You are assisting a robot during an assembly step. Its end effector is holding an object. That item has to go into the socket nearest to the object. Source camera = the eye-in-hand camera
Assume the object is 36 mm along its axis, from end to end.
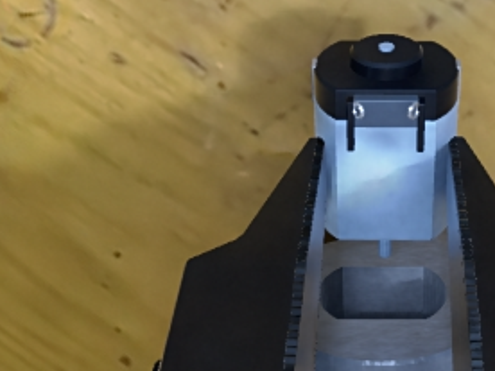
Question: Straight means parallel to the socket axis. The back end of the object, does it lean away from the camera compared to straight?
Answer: No
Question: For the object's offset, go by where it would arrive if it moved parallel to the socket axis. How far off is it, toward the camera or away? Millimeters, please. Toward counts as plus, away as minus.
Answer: +3.1 mm
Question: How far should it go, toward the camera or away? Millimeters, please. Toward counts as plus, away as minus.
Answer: -3.1 mm
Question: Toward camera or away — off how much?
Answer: 3.1 mm toward the camera.
